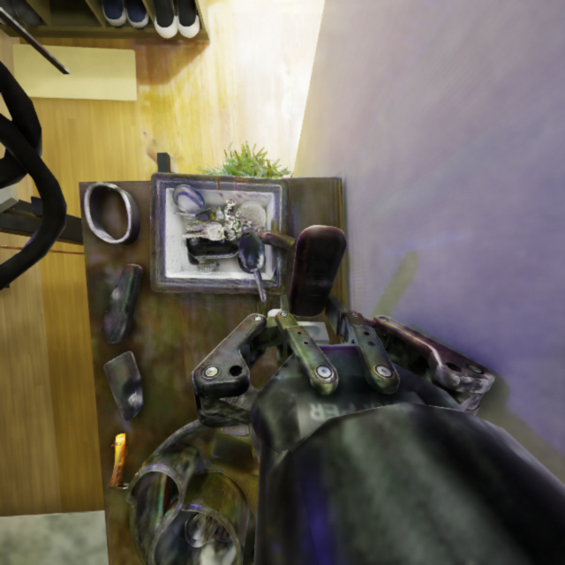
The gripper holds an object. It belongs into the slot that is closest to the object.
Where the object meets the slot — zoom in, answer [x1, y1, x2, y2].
[200, 180, 410, 390]
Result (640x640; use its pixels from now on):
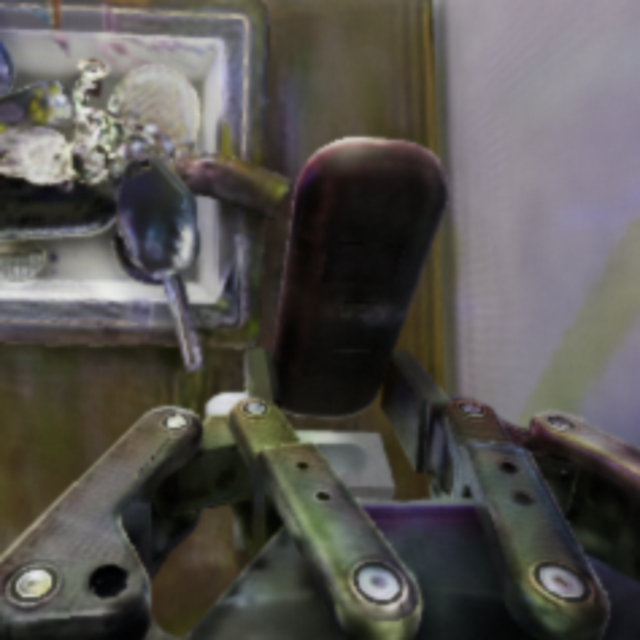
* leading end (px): (318, 408)
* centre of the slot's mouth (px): (317, 457)
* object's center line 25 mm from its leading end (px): (330, 360)
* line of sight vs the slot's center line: 41°
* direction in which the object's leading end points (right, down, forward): [-0.06, 0.73, 0.68]
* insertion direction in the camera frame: [-0.05, 0.82, 0.57]
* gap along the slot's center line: 2.85 cm
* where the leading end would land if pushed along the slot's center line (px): (309, 462)
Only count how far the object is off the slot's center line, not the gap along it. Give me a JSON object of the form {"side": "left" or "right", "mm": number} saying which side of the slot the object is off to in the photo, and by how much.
{"side": "left", "mm": 2.8}
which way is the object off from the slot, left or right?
left
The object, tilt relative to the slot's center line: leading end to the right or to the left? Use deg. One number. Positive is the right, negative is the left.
-2
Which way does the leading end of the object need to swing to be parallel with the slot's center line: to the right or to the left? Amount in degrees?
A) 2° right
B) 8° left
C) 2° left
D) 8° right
A
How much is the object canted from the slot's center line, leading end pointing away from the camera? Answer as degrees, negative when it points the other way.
+8
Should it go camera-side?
No.
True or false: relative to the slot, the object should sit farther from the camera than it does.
True
